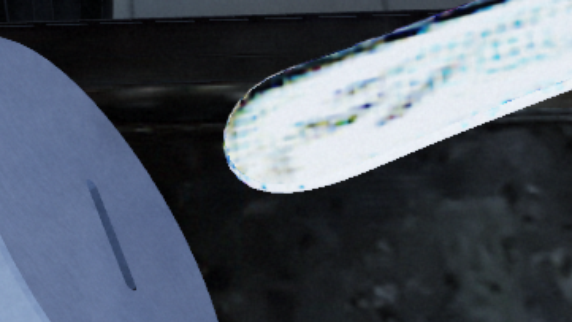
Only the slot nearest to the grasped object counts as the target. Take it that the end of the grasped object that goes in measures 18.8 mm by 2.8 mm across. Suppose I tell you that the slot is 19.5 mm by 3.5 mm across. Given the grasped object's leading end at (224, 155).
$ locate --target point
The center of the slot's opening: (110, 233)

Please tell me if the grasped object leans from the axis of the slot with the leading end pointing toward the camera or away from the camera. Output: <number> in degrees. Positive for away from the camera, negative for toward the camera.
-1
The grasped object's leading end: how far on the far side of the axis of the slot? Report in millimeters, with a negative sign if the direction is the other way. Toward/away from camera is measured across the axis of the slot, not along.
0.4
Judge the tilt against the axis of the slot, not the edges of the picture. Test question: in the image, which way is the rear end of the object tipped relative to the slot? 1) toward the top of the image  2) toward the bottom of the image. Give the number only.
2
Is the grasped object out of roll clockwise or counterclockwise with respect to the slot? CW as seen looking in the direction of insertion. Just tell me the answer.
clockwise
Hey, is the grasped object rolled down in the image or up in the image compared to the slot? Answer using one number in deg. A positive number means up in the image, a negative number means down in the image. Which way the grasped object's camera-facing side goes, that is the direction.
5
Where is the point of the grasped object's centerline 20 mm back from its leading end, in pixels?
(361, 106)
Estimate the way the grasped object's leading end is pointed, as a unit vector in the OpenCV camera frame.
[-0.90, 0.29, 0.34]
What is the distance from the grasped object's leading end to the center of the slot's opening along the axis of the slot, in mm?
20.9
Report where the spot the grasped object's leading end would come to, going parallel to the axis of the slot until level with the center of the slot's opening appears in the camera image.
(106, 224)
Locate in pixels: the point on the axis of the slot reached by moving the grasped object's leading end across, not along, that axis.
(229, 164)
